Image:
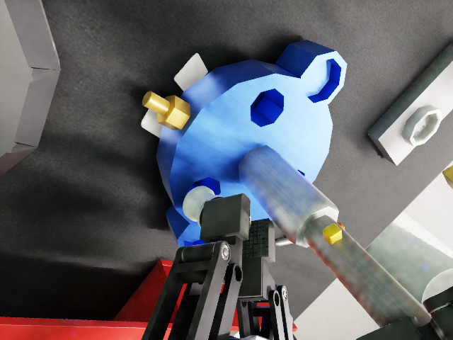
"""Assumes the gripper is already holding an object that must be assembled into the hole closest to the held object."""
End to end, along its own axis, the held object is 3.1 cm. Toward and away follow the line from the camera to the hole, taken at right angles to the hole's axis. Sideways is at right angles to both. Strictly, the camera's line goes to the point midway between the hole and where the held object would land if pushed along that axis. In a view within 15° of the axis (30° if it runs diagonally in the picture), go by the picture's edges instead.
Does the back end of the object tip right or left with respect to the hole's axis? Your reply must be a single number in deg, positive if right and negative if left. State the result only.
+17.0
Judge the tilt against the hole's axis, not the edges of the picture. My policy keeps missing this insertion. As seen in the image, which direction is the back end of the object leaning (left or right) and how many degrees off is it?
Right, 17.0 degrees
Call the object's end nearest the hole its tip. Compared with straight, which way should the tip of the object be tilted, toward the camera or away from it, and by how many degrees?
Toward the camera, 3.8°
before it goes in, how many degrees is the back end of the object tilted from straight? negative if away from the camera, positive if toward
+3.8°
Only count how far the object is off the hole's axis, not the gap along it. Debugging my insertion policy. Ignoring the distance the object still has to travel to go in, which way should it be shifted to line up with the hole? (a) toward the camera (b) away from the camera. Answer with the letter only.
b
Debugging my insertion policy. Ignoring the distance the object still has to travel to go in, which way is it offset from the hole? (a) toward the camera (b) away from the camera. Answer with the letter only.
a
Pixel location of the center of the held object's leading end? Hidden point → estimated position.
(196, 201)
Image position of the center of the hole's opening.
(204, 192)
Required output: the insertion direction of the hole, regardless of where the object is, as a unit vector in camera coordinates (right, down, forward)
[-0.42, -0.54, 0.73]
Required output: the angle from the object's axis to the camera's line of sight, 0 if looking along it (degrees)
43.4°
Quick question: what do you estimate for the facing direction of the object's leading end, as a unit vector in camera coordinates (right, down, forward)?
[-0.63, -0.32, 0.70]
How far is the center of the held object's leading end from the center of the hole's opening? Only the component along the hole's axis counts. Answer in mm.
4.9 mm
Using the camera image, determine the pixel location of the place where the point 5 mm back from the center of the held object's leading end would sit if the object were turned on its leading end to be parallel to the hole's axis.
(200, 207)
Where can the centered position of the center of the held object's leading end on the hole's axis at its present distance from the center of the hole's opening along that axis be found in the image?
(207, 198)
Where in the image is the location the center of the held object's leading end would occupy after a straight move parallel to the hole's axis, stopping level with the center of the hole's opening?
(193, 195)
